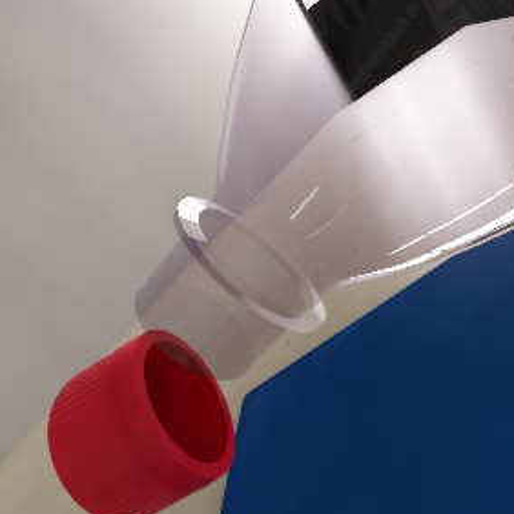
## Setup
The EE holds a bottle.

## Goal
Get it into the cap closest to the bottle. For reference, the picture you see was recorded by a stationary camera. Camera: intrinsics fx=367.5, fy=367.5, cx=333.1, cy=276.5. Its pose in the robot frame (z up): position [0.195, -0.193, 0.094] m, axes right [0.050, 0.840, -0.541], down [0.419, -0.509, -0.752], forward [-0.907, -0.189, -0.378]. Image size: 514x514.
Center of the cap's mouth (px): [190, 398]
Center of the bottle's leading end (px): [200, 325]
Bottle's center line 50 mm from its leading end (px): [390, 115]
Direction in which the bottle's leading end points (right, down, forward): [-0.68, 0.70, 0.21]
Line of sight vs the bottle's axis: 59°
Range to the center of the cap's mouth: 8.2 cm
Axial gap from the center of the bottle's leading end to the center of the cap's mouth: 10.4 mm
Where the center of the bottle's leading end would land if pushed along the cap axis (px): [152, 354]

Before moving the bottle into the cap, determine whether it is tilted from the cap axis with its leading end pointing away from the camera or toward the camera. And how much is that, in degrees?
Away, 14°

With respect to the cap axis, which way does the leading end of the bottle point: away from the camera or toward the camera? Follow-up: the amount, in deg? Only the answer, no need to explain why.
Away, 14°

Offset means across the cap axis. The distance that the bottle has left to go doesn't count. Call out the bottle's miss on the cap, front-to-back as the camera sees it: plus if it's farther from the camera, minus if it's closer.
-4.2 mm

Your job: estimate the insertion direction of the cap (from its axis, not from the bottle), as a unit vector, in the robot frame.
[0.19, -0.98, 0.09]

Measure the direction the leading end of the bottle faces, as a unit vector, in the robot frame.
[0.07, -0.97, -0.24]

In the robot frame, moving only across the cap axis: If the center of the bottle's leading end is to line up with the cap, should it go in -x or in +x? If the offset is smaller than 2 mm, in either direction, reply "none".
none

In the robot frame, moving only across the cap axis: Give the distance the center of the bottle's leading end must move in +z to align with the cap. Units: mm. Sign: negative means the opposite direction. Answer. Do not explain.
-11.8

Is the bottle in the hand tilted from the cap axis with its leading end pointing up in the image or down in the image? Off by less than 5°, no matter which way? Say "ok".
Down

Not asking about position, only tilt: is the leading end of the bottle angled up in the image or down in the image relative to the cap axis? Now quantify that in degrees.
Down, 15°
